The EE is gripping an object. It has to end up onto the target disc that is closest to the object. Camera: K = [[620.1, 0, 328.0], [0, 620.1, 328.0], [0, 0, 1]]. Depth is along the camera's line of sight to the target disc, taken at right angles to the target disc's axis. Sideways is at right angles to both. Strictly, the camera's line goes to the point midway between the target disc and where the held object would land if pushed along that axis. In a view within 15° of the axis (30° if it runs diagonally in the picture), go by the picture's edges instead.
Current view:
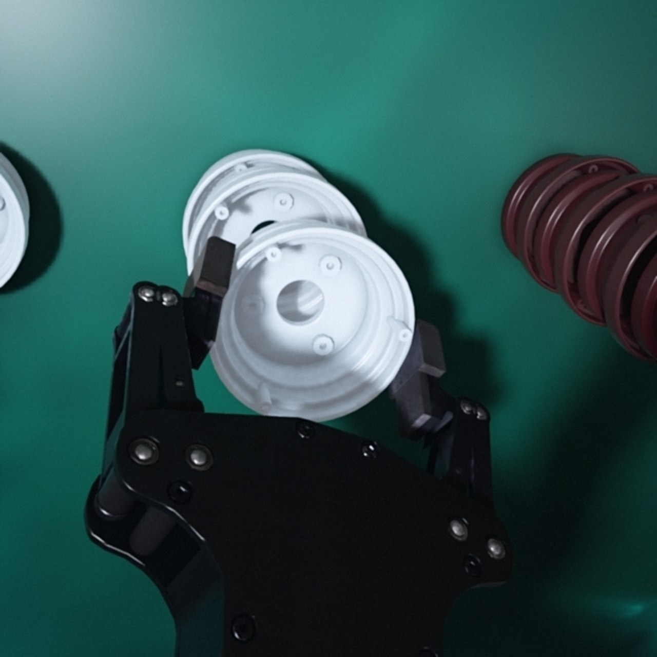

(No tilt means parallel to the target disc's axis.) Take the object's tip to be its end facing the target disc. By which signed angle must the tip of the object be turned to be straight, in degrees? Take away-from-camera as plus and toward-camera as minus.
-5°
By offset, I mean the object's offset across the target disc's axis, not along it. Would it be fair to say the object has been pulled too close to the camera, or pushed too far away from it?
pushed
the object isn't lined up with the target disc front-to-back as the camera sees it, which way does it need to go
forward, toward the camera
